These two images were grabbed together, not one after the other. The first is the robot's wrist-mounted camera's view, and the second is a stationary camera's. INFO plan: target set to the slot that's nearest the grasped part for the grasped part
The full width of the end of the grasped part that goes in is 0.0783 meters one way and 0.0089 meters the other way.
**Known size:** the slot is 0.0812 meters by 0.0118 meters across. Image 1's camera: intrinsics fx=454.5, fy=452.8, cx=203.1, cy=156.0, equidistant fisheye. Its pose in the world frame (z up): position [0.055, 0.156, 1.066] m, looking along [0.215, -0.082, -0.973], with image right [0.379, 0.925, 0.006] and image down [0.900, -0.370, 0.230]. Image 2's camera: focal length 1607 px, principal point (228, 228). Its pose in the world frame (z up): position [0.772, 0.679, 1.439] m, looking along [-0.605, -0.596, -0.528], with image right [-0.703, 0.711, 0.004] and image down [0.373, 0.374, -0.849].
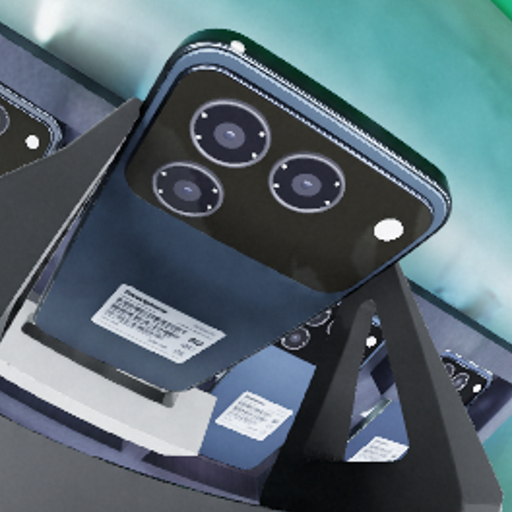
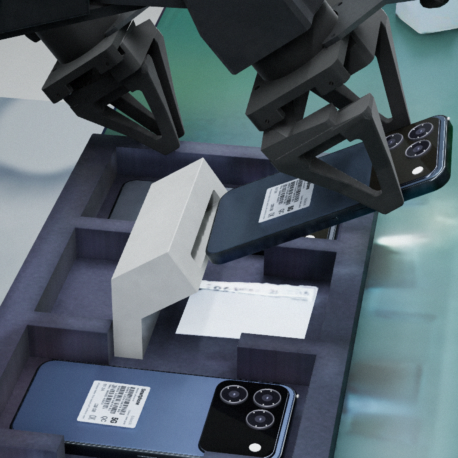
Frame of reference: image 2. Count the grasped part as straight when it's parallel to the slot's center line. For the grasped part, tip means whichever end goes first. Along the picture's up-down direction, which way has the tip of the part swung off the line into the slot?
Upward
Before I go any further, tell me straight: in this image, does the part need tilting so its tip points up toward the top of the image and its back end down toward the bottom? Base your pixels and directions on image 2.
No
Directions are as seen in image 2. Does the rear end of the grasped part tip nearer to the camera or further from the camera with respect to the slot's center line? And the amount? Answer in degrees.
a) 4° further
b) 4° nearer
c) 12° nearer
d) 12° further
a
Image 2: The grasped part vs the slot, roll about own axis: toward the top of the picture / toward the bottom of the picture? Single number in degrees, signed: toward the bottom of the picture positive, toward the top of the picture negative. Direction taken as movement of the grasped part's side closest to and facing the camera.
2
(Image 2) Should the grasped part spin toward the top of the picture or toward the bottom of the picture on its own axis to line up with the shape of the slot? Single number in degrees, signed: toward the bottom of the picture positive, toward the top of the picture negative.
-2
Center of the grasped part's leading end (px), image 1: (108, 357)
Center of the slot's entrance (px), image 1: (101, 363)
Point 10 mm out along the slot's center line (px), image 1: (107, 359)
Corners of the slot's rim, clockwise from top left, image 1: (30, 309), (180, 389), (173, 410), (18, 330)
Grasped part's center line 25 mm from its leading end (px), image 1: (126, 340)
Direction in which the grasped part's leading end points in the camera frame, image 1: [-0.46, 0.63, 0.62]
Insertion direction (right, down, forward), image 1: [-0.45, 0.55, 0.70]
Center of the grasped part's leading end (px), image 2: (214, 230)
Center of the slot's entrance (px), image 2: (207, 227)
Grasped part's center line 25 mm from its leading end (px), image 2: (248, 217)
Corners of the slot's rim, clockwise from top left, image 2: (213, 188), (223, 202), (200, 269), (189, 254)
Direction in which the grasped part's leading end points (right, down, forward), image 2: [-0.88, 0.32, 0.35]
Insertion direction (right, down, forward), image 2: [-0.82, 0.40, 0.41]
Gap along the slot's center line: 3.2 mm
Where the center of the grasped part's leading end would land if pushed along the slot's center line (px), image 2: (209, 232)
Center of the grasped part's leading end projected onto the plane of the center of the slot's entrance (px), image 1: (106, 358)
